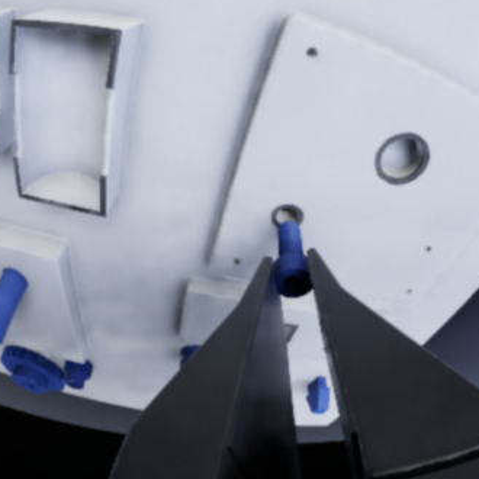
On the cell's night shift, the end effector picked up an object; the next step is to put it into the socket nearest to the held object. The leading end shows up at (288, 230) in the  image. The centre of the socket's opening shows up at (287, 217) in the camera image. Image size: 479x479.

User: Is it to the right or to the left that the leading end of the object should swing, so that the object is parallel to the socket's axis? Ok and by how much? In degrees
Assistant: 1° left

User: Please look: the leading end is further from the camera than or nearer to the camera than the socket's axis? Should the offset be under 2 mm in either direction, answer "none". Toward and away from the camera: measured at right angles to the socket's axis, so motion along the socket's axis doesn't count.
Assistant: none

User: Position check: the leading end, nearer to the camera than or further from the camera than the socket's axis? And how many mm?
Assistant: 0 mm
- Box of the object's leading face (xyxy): [277, 220, 300, 239]
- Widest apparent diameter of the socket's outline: 23 px
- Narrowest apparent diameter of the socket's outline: 18 px
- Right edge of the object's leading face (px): (300, 228)
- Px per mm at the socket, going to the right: 2.6
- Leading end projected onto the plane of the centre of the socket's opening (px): (287, 216)
